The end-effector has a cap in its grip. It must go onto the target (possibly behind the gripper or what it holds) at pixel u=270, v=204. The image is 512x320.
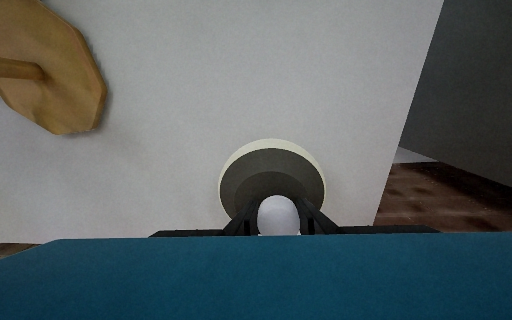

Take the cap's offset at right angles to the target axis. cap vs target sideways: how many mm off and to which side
5 mm, right
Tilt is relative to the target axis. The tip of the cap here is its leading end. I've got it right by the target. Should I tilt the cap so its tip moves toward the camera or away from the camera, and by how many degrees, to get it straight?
Tip toward the camera, 12°
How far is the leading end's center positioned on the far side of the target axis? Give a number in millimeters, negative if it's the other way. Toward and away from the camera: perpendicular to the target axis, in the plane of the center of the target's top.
-5
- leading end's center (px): (277, 212)
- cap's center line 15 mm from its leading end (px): (278, 224)
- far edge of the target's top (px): (272, 233)
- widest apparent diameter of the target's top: 77 px
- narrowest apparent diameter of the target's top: 62 px
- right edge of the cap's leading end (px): (297, 212)
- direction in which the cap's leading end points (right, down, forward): [0.10, -0.18, 0.98]
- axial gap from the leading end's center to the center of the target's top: 16 mm
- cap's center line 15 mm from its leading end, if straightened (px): (278, 227)
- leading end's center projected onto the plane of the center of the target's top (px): (276, 200)
